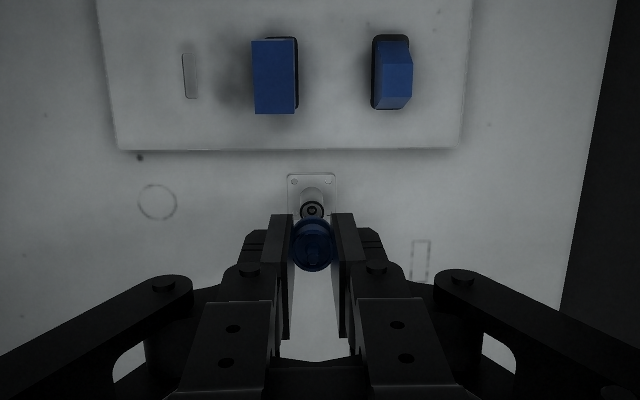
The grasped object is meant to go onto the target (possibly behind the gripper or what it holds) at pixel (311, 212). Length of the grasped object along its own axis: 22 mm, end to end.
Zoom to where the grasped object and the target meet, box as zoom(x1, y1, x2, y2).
zoom(240, 170, 380, 310)
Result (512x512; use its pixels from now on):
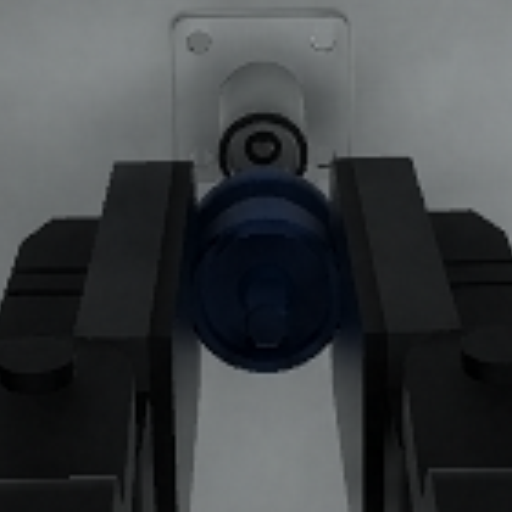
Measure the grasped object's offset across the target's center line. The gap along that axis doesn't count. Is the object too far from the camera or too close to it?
Too far from the camera, by 5.3 mm.
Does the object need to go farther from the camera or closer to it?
Closer to the camera, by 5.3 mm.
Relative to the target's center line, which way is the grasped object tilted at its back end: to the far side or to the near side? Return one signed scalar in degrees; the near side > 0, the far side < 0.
8
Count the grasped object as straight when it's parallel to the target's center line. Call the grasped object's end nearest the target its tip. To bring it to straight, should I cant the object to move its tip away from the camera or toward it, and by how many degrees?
Tip toward the camera, 8°
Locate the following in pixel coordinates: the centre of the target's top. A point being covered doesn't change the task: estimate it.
[263, 157]
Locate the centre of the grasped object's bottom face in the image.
[264, 245]
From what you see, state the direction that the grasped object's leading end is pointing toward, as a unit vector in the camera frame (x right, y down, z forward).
[-0.02, -0.21, 0.98]
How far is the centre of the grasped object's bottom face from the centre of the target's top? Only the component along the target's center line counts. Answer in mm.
7.9 mm
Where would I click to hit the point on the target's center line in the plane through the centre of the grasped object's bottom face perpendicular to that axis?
[264, 189]
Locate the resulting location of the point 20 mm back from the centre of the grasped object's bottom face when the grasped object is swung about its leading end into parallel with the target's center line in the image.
[267, 349]
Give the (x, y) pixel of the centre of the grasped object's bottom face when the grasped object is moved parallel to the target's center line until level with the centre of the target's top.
[263, 210]
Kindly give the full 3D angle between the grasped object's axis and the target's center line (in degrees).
8 deg
